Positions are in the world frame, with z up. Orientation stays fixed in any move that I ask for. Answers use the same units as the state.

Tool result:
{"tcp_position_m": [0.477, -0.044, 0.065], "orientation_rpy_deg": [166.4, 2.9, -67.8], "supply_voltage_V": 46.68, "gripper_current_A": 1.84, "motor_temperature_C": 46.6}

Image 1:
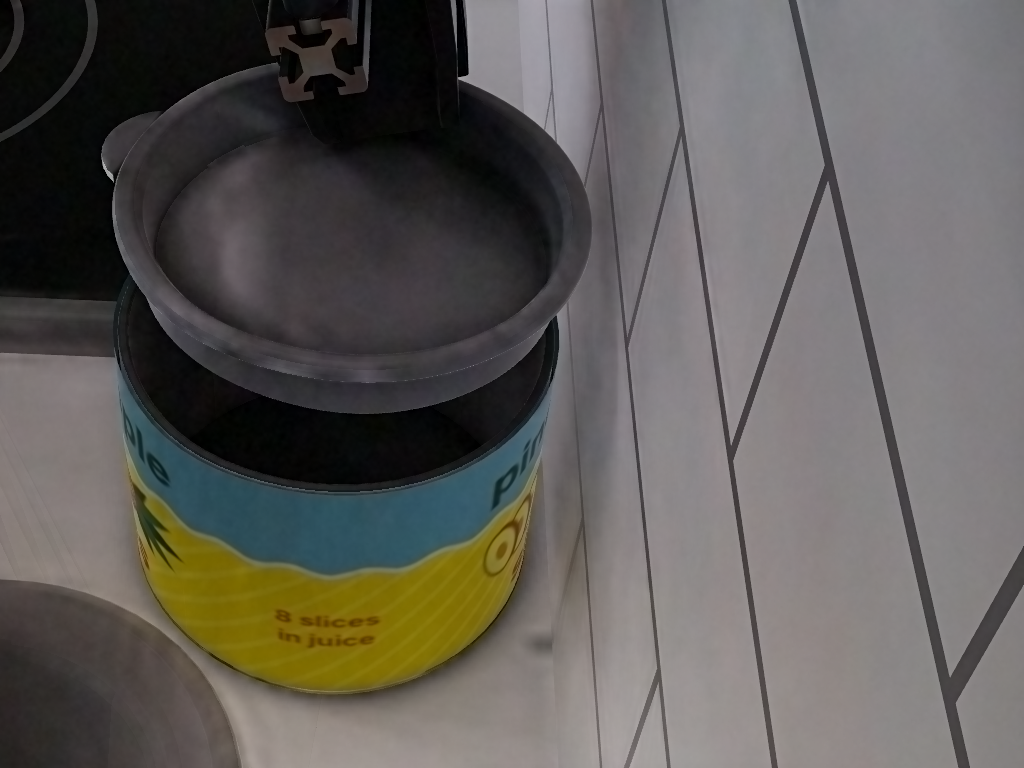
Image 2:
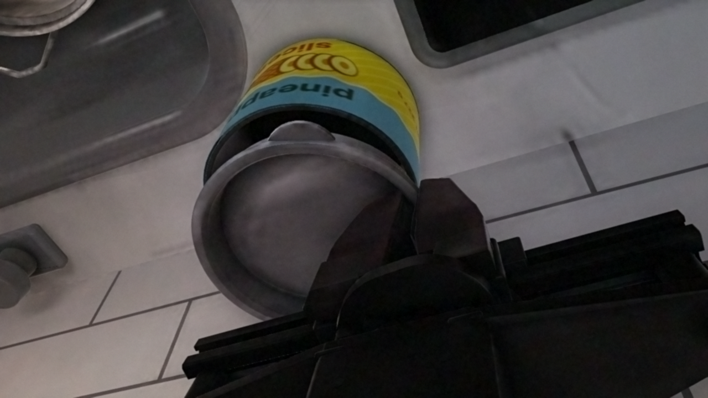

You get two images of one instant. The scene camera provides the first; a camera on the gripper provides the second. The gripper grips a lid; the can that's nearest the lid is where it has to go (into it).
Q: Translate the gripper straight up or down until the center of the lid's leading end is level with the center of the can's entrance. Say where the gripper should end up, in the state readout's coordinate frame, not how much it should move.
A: [0.477, -0.044, 0.056]
